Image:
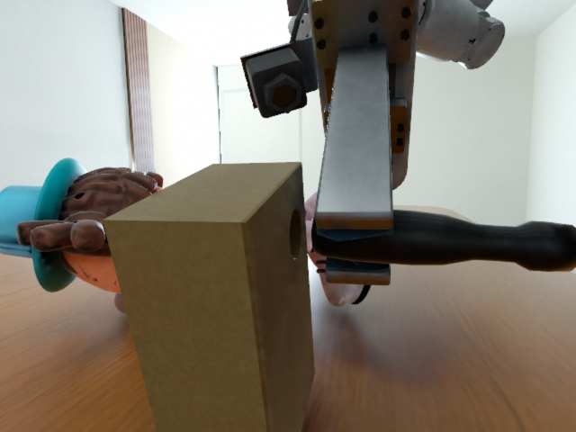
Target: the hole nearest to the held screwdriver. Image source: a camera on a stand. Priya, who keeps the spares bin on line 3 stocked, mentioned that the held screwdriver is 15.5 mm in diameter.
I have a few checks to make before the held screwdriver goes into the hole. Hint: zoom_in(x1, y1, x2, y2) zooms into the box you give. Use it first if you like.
zoom_in(130, 50, 470, 390)
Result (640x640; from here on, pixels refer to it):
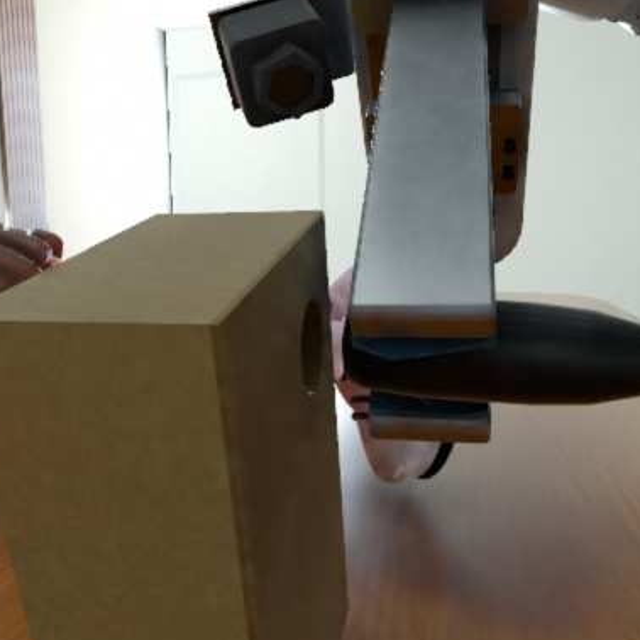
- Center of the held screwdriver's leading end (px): (342, 341)
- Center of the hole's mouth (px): (312, 345)
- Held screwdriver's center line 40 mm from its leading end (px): (615, 358)
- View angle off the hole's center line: 77.0°
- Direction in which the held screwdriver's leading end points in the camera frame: [-0.96, -0.05, 0.27]
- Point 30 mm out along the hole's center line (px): (499, 350)
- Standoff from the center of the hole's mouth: 6 mm
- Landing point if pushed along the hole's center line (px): (306, 340)
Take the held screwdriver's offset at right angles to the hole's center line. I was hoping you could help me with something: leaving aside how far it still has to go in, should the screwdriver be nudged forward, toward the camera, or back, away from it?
back
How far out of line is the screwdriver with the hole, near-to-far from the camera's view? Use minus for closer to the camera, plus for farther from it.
-5 mm
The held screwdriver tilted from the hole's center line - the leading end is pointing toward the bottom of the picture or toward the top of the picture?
Up
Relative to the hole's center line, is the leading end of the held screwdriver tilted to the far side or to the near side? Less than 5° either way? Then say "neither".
neither
